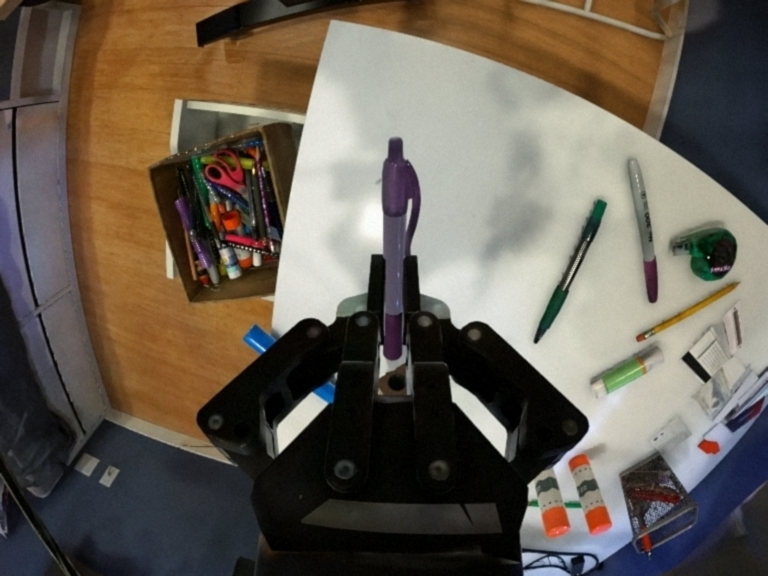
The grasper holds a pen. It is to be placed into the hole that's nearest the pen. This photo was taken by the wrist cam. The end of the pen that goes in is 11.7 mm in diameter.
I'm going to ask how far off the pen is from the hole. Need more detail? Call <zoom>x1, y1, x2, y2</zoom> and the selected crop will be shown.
<zoom>330, 330, 440, 440</zoom>
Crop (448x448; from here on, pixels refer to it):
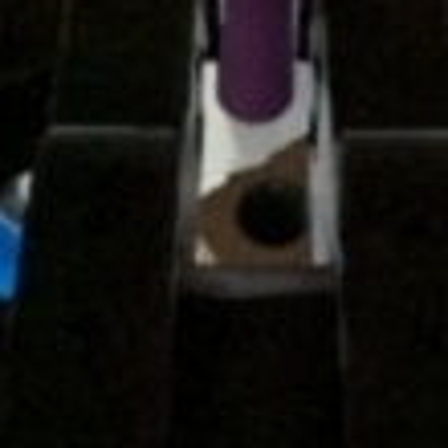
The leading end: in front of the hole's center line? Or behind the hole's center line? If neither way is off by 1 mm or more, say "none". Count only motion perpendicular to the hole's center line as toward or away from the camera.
In front
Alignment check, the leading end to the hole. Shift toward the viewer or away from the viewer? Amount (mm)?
2.5 mm away
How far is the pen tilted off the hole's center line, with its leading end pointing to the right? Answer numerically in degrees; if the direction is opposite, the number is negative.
-8
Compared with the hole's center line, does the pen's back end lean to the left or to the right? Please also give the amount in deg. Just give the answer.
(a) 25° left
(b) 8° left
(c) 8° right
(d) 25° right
c
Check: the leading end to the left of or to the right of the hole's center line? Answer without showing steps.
Left
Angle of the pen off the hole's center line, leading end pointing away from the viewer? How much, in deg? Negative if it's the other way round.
-8
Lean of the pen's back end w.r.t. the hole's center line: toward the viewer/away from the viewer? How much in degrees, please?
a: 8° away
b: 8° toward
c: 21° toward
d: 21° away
a
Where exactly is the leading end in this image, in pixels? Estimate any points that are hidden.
(253, 155)
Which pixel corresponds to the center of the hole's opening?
(273, 213)
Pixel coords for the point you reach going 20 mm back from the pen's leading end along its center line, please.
(255, 74)
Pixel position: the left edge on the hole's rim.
(238, 221)
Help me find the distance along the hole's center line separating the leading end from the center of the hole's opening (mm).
28.5
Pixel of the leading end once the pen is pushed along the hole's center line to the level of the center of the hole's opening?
(270, 227)
